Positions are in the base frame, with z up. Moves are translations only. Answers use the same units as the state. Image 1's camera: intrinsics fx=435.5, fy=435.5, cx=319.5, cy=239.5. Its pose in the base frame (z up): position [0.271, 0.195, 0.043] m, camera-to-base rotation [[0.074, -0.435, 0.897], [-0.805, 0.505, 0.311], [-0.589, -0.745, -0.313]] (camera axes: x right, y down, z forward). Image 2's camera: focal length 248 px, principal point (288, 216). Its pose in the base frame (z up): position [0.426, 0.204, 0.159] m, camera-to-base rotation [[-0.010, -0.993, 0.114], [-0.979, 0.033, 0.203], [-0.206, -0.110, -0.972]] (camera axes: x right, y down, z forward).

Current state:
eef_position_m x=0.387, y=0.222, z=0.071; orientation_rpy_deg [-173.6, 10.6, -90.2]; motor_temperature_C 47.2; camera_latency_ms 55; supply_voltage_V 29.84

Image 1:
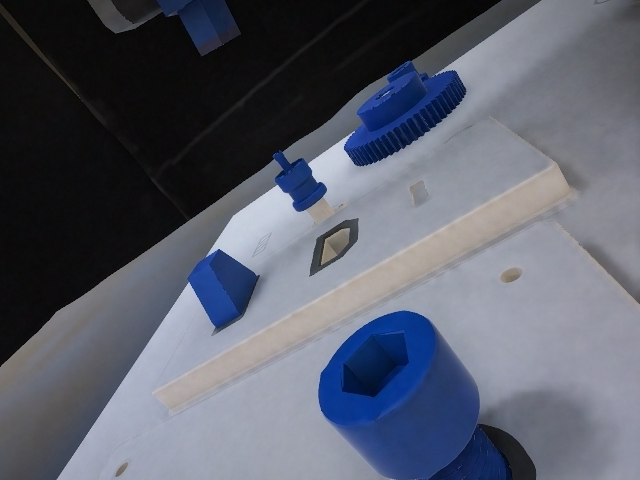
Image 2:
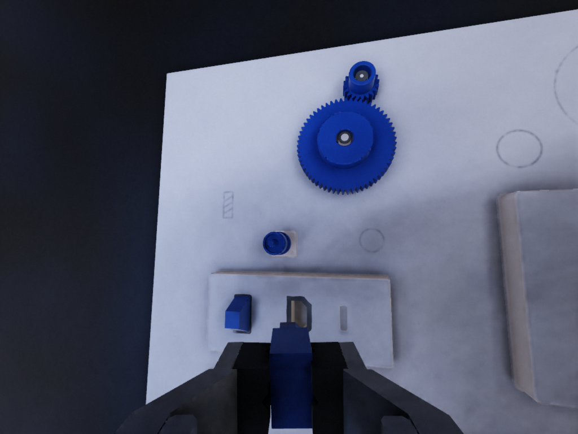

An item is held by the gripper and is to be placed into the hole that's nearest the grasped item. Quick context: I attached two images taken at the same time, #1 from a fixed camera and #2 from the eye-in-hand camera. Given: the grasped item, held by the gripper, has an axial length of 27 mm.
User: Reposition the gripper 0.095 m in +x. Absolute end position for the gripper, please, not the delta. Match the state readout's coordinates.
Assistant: x=0.482, y=0.222, z=0.071
